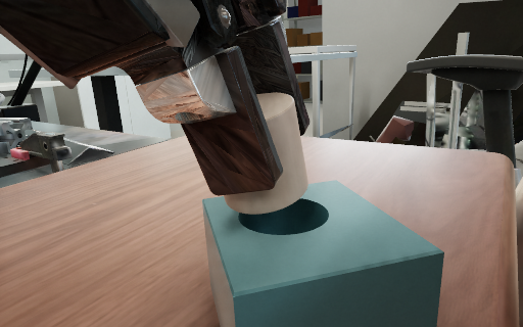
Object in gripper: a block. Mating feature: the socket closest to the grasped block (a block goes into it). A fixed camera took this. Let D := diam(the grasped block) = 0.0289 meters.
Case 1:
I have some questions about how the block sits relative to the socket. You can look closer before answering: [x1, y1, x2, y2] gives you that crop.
[170, 100, 380, 310]
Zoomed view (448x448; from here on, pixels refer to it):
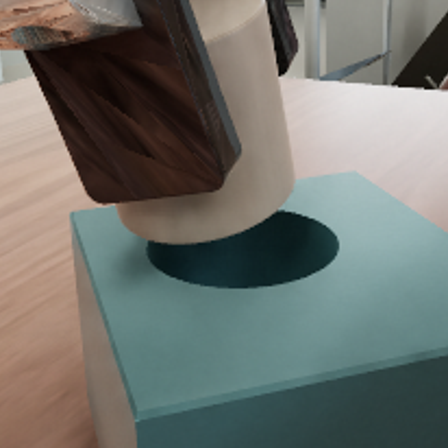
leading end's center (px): [206, 191]
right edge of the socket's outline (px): [338, 239]
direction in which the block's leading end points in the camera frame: [0.21, 0.87, 0.45]
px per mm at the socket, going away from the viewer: 2.6
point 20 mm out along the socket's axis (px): [237, 122]
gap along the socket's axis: 0.0083 m
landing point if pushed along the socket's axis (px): [208, 239]
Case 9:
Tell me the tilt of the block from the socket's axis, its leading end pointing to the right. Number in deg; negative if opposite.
+9
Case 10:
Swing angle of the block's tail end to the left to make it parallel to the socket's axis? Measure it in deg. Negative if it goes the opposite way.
-9
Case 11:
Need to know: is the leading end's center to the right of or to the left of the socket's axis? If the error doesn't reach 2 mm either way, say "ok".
left
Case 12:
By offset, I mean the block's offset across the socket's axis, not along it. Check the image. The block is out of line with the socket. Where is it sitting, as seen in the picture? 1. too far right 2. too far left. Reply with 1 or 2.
2
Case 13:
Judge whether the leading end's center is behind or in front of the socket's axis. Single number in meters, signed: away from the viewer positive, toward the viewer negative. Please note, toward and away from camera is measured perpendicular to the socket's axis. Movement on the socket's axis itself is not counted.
+0.0020
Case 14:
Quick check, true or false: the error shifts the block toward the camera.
False
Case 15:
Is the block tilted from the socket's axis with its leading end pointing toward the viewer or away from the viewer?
away
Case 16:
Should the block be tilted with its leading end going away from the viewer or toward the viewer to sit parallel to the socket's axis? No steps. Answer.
toward
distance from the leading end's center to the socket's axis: 0.0058 m
